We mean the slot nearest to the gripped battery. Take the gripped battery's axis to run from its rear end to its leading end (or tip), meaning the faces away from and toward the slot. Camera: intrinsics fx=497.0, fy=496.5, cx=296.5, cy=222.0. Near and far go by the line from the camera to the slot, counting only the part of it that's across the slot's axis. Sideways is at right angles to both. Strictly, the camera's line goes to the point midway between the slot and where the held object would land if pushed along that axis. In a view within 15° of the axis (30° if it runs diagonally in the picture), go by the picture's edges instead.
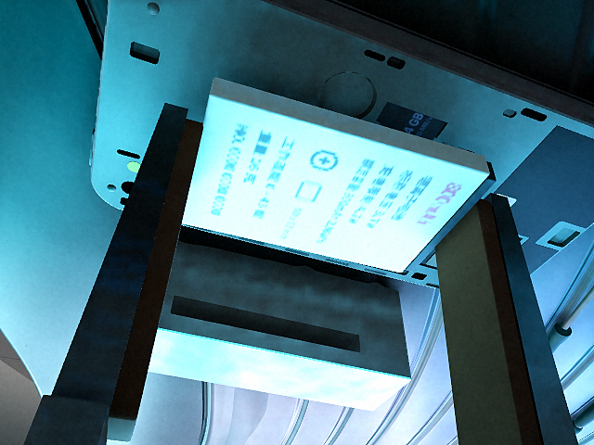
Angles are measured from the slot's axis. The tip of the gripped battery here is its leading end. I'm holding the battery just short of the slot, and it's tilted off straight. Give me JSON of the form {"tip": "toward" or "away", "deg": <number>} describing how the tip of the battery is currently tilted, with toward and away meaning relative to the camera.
{"tip": "away", "deg": 4}
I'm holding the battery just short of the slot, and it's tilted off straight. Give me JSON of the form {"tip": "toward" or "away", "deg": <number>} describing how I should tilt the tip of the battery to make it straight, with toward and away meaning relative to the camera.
{"tip": "toward", "deg": 4}
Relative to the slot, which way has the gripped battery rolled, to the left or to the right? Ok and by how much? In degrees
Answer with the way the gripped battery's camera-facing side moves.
0°
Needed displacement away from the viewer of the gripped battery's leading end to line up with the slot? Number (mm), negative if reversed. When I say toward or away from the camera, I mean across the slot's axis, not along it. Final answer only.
+2.1
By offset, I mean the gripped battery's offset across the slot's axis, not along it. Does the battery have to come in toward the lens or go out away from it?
out
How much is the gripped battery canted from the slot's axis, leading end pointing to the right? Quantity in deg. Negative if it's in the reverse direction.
+1
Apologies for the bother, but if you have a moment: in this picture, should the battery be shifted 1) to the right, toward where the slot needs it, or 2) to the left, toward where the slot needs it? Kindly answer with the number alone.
1
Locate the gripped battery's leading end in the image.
(300, 242)
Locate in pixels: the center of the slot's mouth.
(270, 325)
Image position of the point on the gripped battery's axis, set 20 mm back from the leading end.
(335, 181)
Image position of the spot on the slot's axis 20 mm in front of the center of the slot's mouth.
(297, 283)
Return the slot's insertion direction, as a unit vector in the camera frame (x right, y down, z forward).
[-0.35, 0.63, 0.69]
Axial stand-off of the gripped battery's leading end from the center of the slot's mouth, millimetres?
34.5 mm
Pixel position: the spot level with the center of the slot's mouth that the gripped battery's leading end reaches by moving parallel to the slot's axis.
(253, 322)
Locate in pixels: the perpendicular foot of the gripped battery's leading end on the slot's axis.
(320, 246)
